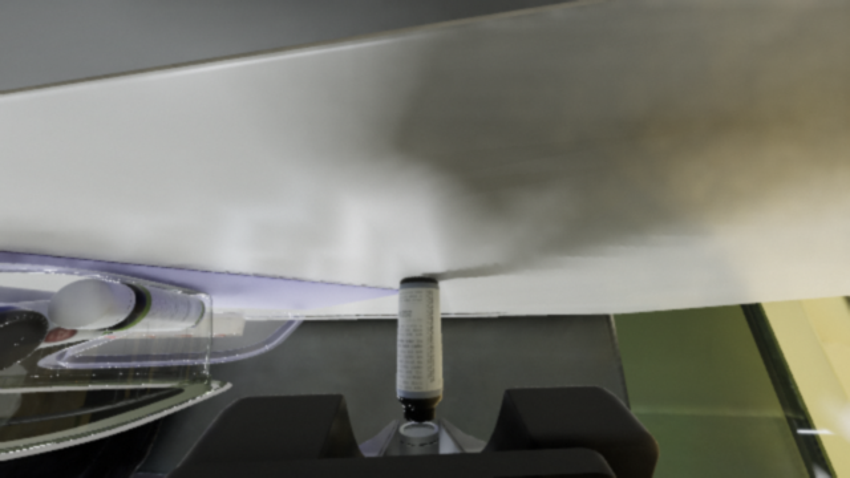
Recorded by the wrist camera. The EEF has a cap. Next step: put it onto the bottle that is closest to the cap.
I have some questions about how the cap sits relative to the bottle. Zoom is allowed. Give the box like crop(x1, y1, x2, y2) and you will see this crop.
crop(350, 338, 490, 478)
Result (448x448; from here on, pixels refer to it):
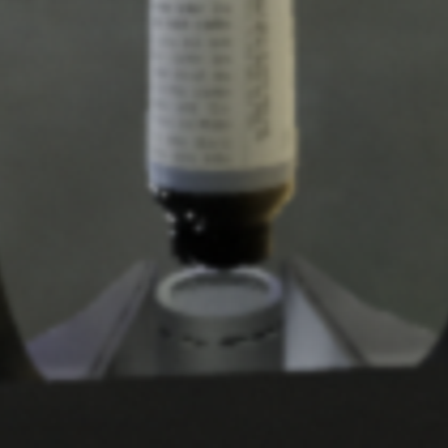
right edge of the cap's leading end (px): [284, 287]
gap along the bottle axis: 7 mm
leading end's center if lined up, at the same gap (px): [222, 304]
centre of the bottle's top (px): [222, 251]

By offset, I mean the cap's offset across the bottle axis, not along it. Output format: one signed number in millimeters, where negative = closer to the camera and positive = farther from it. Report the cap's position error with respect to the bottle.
6

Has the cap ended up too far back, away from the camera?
Yes
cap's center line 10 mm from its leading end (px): [220, 363]
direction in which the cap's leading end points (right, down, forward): [-0.01, -0.95, 0.31]

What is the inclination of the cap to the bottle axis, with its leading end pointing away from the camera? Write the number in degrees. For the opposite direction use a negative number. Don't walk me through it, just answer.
-1
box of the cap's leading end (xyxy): [154, 265, 285, 316]
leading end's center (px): [219, 289]
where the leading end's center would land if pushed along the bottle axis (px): [219, 238]
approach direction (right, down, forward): [-0.01, -0.95, 0.32]
